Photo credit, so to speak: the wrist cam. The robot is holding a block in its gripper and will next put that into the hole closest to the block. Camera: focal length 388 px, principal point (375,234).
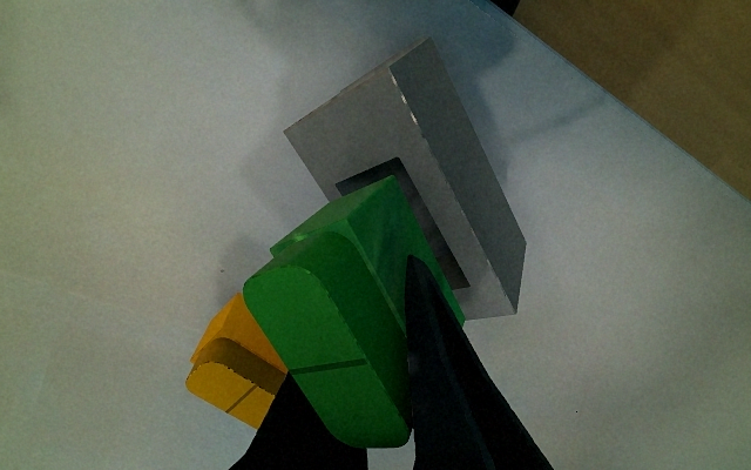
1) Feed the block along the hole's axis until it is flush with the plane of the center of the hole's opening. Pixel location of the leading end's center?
(408,238)
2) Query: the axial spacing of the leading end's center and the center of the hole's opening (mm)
14.9
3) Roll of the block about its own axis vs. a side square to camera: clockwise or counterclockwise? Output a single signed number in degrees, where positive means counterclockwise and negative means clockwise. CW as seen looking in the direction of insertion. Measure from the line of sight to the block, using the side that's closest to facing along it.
-34
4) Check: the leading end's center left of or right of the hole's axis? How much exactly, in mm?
2.3 mm right
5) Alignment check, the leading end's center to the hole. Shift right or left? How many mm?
2.3 mm left
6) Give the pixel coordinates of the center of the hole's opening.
(403,236)
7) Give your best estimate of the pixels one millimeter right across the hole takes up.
2.4
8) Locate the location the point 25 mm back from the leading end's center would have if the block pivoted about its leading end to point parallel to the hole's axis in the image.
(372,306)
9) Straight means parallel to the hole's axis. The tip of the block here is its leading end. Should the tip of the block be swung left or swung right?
It should be swung left.
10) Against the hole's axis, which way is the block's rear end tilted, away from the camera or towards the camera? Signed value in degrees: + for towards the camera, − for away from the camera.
8
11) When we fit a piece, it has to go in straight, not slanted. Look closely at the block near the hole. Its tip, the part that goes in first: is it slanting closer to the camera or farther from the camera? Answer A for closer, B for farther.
B
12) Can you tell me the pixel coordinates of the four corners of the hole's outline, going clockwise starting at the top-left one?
(334,184), (398,156), (471,286), (407,298)
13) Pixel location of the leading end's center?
(396,261)
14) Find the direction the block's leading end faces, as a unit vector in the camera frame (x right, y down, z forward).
[0.37, -0.43, 0.82]
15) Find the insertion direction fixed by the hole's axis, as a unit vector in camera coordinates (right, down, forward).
[0.37, -0.56, 0.74]
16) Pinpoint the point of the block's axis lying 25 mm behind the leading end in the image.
(371,298)
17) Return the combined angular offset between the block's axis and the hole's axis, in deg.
9
